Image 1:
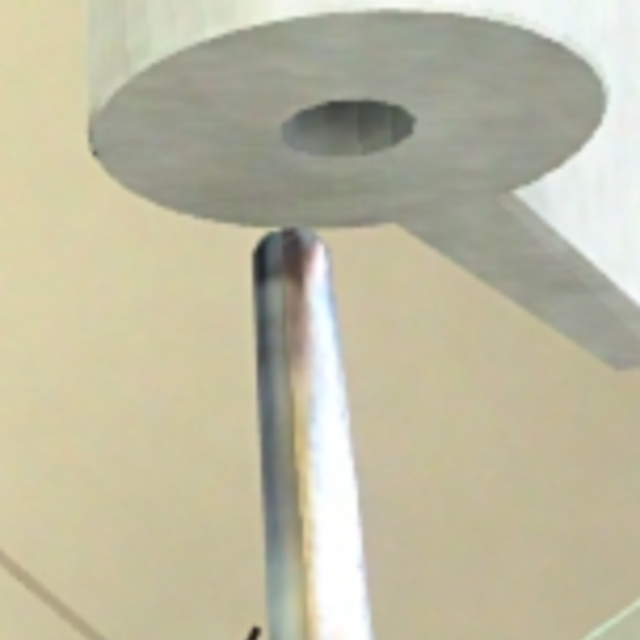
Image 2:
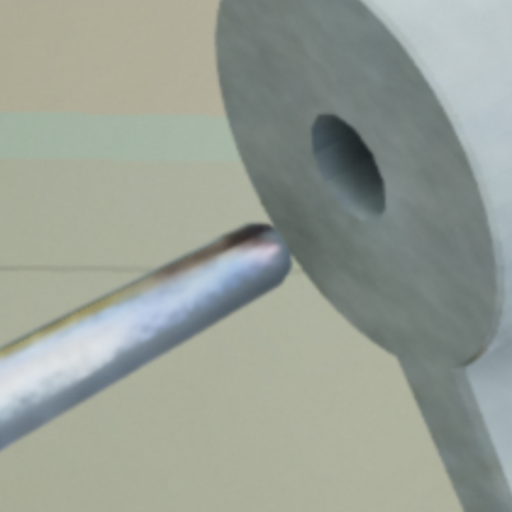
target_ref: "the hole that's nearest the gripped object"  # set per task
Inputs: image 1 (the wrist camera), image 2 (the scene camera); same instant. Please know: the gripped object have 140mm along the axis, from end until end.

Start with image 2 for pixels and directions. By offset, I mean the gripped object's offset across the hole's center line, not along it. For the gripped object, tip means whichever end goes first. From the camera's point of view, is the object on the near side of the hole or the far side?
The far side.
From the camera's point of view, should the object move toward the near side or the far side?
Toward the near side.
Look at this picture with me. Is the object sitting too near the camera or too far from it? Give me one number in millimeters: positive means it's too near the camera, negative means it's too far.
-10 mm
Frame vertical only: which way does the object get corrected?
Toward the top
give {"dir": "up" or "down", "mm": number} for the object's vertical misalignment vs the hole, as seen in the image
{"dir": "down", "mm": 4}
